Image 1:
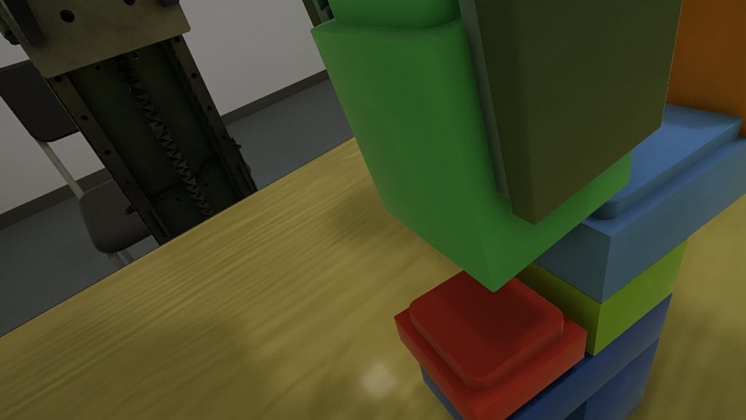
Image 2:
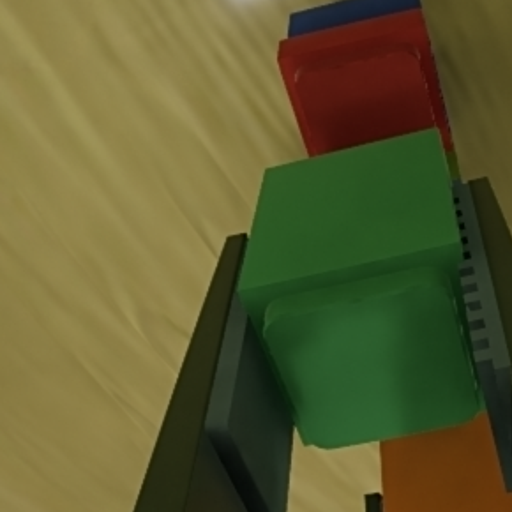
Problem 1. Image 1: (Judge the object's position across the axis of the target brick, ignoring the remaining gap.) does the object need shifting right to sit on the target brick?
no

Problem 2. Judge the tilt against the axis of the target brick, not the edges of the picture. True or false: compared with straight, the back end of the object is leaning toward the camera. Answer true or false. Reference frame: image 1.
true

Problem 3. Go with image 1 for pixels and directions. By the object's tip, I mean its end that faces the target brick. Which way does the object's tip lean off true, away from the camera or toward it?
Away

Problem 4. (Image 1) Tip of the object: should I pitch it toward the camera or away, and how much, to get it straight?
Toward, 5°

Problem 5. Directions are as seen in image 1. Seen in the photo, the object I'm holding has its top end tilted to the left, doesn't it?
Yes

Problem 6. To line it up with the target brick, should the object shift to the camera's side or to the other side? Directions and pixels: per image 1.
the camera's side
